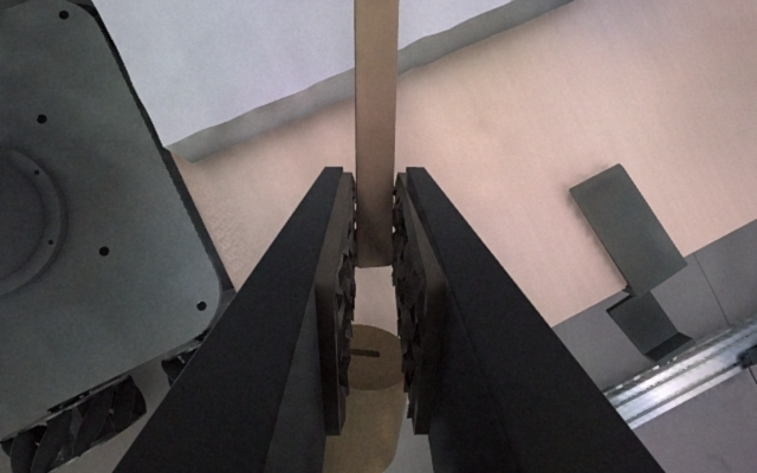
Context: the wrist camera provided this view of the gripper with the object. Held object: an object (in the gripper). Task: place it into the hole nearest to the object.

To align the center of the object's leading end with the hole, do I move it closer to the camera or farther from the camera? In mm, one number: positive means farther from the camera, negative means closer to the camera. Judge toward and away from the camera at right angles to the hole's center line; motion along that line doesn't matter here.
-0.5
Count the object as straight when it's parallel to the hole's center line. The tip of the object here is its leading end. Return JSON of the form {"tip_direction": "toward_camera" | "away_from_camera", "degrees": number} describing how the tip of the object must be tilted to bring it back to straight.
{"tip_direction": "toward_camera", "degrees": 2}
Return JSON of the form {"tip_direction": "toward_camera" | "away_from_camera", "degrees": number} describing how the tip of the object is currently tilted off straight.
{"tip_direction": "away_from_camera", "degrees": 2}
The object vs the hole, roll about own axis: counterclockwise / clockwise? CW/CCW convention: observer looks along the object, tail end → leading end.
Counterclockwise
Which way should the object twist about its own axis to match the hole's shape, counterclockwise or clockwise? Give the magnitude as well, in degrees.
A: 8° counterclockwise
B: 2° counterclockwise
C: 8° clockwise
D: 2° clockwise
C
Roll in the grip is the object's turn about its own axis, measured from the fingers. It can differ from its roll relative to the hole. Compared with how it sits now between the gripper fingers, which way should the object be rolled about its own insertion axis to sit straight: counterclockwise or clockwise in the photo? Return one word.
clockwise
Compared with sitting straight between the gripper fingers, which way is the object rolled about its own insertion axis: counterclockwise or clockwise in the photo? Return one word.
counterclockwise
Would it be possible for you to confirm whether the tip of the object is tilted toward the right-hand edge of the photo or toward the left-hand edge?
It is tilted toward the right-hand edge.
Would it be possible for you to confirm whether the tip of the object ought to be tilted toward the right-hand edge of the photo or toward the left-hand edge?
It ought to be tilted toward the left-hand edge.
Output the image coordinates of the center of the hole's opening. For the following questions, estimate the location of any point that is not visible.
(362, 352)
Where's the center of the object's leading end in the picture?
(374, 267)
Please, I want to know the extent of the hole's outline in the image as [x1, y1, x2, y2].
[345, 348, 380, 357]
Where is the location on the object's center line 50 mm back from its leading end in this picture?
(376, 28)
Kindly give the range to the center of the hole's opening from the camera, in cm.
9.7 cm
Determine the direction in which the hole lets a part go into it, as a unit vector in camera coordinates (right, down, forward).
[-0.14, 0.94, 0.31]
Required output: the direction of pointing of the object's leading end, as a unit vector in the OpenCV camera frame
[-0.01, 0.94, 0.35]
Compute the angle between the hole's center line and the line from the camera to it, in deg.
53°
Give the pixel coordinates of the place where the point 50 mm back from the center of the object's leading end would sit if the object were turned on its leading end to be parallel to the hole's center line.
(408, 33)
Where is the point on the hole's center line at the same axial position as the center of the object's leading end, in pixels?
(375, 267)
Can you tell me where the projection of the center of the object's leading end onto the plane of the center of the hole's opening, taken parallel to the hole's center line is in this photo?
(361, 351)
